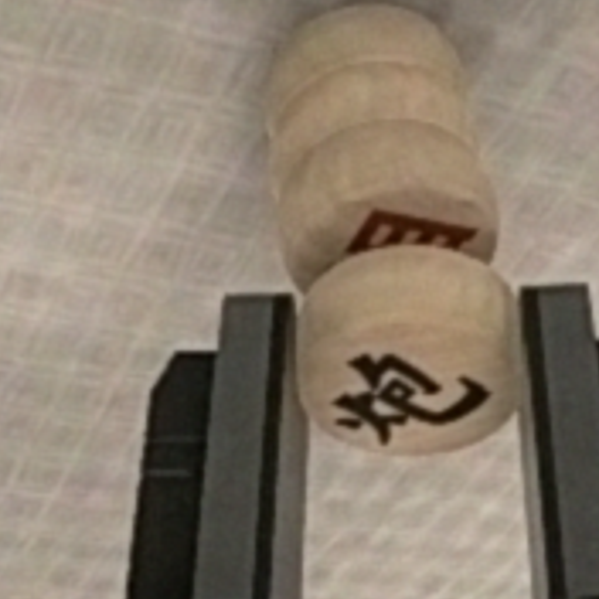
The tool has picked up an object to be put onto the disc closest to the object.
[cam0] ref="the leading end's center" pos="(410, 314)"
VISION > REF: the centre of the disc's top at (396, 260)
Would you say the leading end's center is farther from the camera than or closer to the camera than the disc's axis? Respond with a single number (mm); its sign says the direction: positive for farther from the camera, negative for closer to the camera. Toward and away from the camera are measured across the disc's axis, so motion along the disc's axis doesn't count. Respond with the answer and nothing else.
+0.3

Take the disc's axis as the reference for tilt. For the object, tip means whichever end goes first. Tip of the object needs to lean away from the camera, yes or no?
No

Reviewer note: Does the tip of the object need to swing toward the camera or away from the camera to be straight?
The tip needs to swing 5° toward the camera.

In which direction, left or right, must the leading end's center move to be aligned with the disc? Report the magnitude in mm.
0.2 mm left

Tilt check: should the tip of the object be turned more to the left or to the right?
left

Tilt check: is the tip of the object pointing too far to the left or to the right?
right
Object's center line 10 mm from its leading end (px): (411, 389)
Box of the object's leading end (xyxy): [299, 238, 521, 383]
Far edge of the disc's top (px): (410, 322)
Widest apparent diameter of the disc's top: 214 px
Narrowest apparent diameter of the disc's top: 132 px
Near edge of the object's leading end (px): (394, 238)
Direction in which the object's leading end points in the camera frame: [-0.05, -0.73, 0.69]
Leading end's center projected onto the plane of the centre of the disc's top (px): (398, 261)
